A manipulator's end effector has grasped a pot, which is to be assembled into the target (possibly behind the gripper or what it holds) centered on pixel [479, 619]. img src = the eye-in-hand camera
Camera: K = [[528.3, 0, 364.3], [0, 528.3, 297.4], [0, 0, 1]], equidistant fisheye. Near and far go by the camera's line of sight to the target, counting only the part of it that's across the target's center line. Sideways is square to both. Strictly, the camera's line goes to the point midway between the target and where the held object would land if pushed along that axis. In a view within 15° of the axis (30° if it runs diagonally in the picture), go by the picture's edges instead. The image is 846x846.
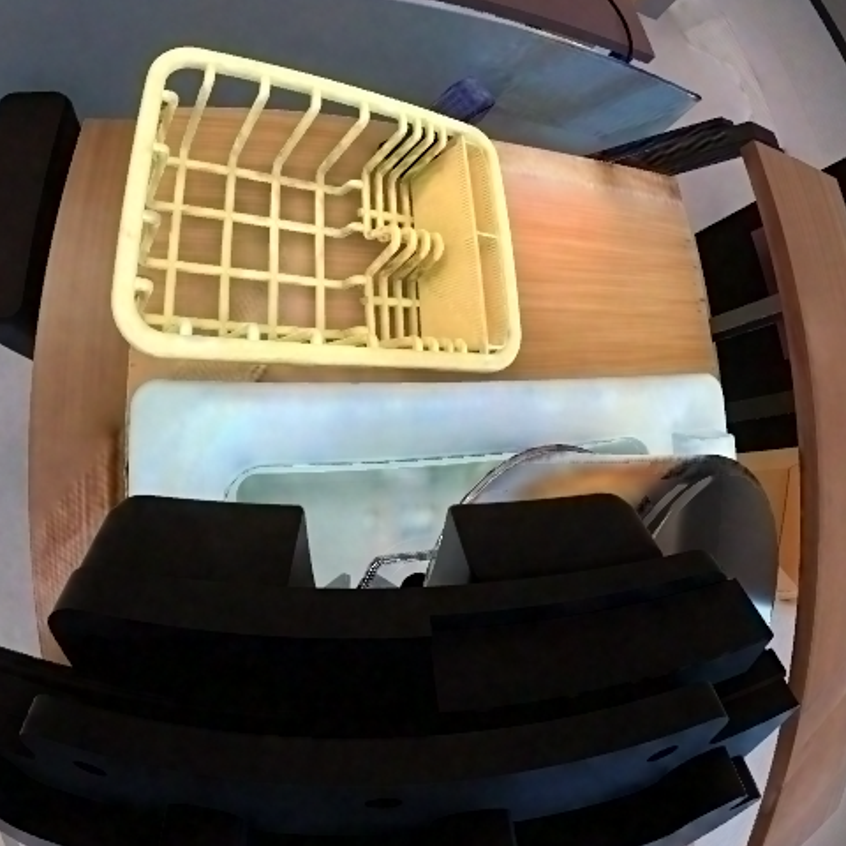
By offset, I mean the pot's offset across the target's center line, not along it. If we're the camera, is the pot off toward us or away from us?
away from us
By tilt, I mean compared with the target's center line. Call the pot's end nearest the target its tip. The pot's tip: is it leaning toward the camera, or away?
toward
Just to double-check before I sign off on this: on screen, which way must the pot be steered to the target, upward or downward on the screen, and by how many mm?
Downward, 21.6 mm
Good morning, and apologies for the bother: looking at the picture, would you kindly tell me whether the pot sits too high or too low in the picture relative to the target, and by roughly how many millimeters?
Too high, by 21.6 mm
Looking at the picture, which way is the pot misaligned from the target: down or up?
Up
